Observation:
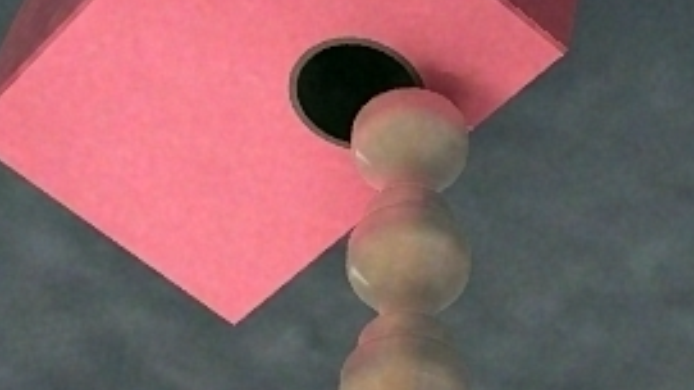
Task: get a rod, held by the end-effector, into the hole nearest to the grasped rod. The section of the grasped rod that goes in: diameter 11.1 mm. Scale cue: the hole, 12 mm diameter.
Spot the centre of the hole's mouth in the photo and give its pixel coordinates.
(357, 95)
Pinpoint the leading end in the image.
(410, 128)
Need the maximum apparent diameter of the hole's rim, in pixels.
124 px
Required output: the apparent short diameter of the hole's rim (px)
98 px
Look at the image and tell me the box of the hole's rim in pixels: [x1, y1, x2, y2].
[296, 44, 418, 144]
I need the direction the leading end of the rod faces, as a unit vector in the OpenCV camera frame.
[0.00, -0.69, 0.72]
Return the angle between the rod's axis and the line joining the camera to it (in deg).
40 degrees
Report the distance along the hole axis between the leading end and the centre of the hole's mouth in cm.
0.36 cm
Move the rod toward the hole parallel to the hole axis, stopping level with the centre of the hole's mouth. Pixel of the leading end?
(416, 104)
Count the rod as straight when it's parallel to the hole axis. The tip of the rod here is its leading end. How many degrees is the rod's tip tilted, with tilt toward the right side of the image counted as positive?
-8°
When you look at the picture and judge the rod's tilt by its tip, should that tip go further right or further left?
The tip should go further right.
